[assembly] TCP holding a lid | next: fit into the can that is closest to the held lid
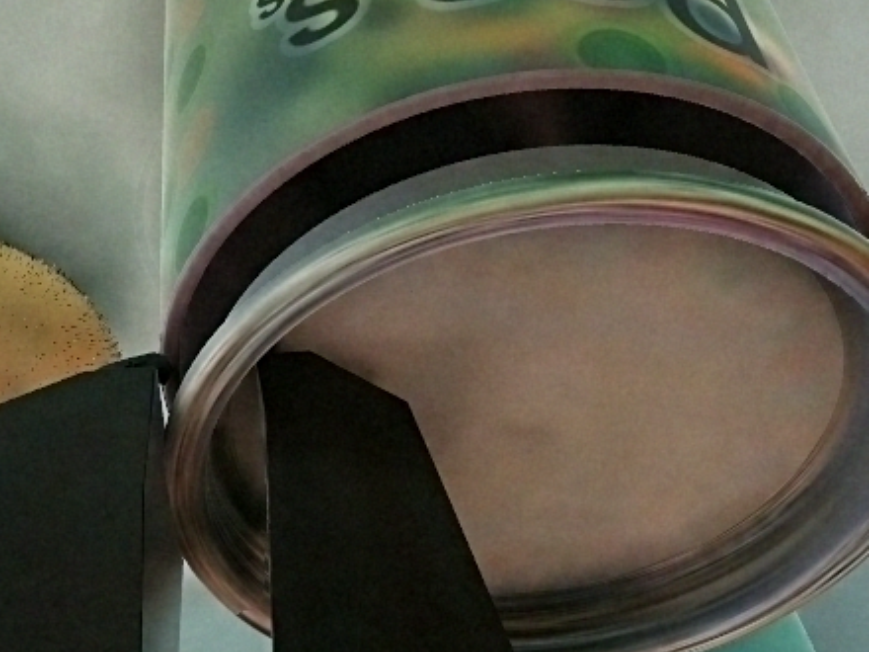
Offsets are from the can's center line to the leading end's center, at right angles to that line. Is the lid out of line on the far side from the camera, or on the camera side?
On the far side from the camera, 3.6 mm.
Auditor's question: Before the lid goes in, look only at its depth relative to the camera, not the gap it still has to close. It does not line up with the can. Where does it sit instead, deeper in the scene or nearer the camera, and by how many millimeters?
Deeper in the scene, 3.6 mm
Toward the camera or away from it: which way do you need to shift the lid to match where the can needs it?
Toward
